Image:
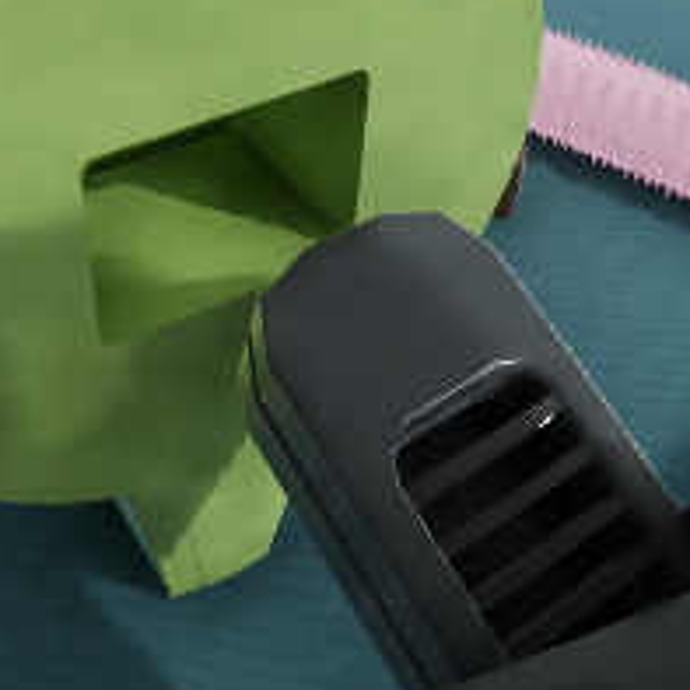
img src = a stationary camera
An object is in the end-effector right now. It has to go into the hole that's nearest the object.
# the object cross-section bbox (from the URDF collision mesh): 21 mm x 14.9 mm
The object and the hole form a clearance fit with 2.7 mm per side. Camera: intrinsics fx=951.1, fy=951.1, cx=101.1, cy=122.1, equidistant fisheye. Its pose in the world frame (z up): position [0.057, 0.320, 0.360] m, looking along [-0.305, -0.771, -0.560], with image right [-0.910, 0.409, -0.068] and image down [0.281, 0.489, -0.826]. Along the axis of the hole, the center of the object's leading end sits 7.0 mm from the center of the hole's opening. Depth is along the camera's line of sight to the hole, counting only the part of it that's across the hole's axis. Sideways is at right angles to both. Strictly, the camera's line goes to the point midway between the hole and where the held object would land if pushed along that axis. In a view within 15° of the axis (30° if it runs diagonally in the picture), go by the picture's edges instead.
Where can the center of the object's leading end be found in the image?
(322, 273)

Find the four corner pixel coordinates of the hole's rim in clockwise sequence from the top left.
(79, 162), (371, 66), (352, 248), (100, 350)

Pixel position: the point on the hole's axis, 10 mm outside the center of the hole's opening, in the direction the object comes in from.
(301, 284)

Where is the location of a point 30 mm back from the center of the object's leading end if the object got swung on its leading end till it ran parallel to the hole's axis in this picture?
(566, 536)

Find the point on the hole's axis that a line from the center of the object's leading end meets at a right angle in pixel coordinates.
(280, 261)

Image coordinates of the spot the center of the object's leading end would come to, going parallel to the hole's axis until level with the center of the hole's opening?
(277, 225)

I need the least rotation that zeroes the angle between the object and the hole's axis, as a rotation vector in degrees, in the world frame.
[18, 0, -1]

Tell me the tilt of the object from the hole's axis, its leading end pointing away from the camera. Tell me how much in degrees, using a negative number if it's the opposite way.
-16

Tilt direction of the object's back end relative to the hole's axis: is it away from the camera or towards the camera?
away

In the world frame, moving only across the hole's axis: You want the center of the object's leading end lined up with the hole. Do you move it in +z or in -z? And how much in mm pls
+z, 3 mm

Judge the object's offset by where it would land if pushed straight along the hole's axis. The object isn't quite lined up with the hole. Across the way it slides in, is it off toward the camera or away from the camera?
away

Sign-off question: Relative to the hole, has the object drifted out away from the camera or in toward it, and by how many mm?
Out away from the camera, 5 mm

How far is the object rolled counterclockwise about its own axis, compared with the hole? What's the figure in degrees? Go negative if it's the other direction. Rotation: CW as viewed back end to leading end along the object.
+4

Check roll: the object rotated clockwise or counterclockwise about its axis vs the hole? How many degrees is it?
counterclockwise, 4°

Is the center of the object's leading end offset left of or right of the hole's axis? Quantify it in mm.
right, 2 mm

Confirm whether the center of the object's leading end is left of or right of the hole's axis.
right

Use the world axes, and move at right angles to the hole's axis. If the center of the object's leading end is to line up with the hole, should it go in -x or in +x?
+x

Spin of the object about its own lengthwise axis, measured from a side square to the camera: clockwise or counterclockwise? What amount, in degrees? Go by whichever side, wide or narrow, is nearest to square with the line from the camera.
clockwise, 25°

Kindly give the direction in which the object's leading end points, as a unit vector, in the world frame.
[0.03, -0.95, 0.31]
